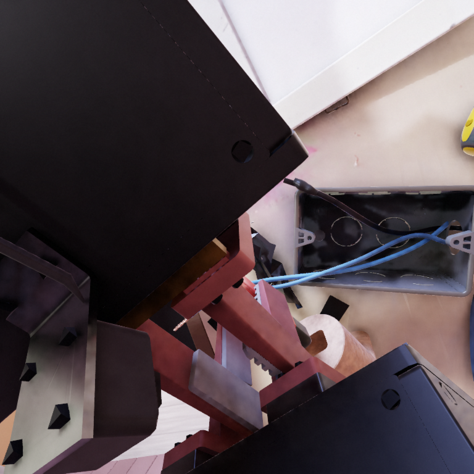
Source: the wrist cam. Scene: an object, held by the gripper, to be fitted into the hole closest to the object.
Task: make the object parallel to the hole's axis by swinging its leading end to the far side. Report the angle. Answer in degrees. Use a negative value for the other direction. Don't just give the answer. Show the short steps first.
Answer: If it were straight, the object would be seen about 49° from end-on
It's seen about 55° from end-on
Its back end leans 55 - 49 = 6° to the far side, so its leading end points to the near side
So: +6
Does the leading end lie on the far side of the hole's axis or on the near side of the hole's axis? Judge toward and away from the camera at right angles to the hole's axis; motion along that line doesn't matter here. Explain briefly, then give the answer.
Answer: Leading end at (296, 348), hole at (309, 347)
Gap along the axis ≈ 14.3 mm
Pushed straight in, it lands at (310, 360)
Its miss has a component of 8.7 px to the near side
Scale that way ≈ 1.16 px/mm
Offset = 8.7 / 1.16 = 7.5 mm
So: near side
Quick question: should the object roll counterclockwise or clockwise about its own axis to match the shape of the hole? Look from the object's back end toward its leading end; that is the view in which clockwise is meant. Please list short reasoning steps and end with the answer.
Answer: Across its leading end, its midline runs from (282, 360) to (310, 335)
Matched to the hole, that would run from (282, 358) to (311, 337)
So it's rolled about 9° counterclockwise
So: clockwise
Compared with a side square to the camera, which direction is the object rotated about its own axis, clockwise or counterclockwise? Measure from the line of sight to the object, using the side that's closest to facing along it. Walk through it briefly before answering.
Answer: Across its leading end, its midline runs from (282, 360) to (310, 335)
Square to the camera, that would run from (284, 364) to (307, 332)
So it's rolled about 20° clockwise
So: clockwise
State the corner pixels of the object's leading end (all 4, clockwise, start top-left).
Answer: (280, 352), (307, 328), (313, 343), (284, 368)
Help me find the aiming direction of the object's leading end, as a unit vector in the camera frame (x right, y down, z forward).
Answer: [0.73, 0.64, 0.24]
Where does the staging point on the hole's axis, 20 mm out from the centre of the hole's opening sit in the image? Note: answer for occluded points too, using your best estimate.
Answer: (290, 330)
